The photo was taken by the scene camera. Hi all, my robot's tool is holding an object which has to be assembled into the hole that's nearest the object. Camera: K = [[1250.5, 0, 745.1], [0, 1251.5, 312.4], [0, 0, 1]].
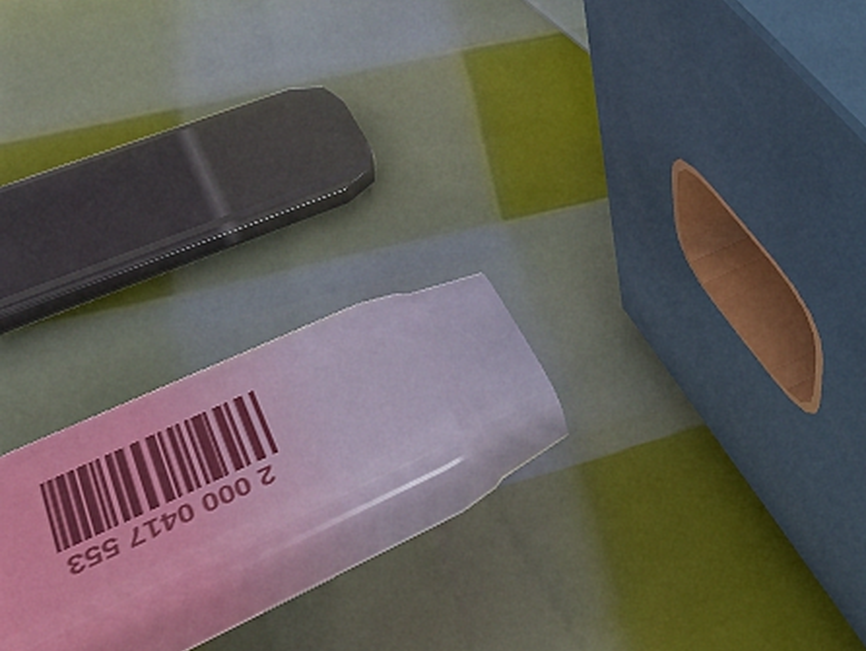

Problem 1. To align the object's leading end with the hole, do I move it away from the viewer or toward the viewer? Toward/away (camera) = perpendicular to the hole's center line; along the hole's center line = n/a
Away
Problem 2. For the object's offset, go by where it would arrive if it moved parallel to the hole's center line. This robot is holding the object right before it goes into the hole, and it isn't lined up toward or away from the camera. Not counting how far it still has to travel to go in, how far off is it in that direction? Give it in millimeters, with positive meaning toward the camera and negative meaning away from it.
+5.0 mm
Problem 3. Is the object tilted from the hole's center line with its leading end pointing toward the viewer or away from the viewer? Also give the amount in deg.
2.1° toward
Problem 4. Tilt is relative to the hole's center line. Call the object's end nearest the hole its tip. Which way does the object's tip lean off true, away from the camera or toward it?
Toward
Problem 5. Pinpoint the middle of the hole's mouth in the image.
(742, 284)
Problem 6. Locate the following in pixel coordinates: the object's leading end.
(523, 352)
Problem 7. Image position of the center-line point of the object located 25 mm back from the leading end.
(298, 456)
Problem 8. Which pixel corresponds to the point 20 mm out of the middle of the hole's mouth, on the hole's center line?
(591, 354)
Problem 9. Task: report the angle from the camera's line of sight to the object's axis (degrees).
82.7
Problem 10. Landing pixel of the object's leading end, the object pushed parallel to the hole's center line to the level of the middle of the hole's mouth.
(744, 252)
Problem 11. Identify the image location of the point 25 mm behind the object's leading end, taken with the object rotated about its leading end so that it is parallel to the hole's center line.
(296, 453)
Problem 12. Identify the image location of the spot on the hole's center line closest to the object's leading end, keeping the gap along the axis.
(529, 382)
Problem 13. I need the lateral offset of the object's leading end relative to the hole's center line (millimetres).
6.0
